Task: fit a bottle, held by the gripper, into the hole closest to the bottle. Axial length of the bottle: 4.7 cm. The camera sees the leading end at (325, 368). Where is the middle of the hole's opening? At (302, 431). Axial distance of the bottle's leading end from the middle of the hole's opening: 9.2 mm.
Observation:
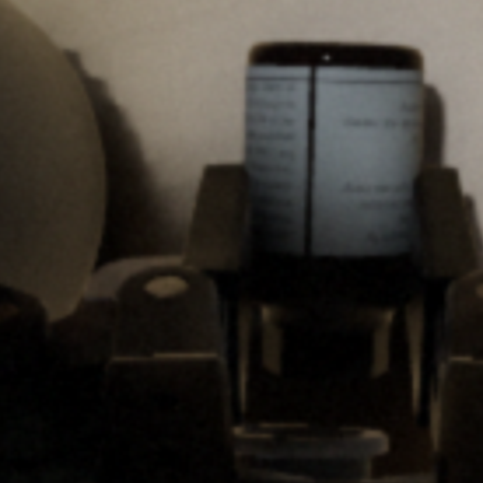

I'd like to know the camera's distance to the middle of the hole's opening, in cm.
19.3 cm
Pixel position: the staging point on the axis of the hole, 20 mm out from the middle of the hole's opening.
(305, 294)
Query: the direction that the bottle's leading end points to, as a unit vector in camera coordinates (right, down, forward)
[-0.03, 1.00, 0.07]
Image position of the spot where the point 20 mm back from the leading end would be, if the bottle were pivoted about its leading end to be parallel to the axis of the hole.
(328, 232)
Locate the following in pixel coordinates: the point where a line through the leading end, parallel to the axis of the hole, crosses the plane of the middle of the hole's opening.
(324, 432)
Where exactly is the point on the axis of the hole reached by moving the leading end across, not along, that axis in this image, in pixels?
(304, 367)
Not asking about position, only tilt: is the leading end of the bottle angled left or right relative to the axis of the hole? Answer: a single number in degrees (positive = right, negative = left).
0
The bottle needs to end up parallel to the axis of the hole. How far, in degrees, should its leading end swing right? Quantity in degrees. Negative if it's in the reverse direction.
0
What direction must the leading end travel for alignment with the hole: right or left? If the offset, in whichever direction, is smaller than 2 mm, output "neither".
left
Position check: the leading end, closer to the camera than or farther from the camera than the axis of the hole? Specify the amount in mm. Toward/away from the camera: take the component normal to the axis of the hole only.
Can't tell exactly from this view: probably between 8.0 mm closer and 18.0 mm farther. A closer look or another angle would help.
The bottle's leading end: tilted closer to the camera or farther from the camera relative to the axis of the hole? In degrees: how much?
11° farther
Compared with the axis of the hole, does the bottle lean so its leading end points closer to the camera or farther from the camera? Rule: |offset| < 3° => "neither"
farther
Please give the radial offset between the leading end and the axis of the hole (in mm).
3.2
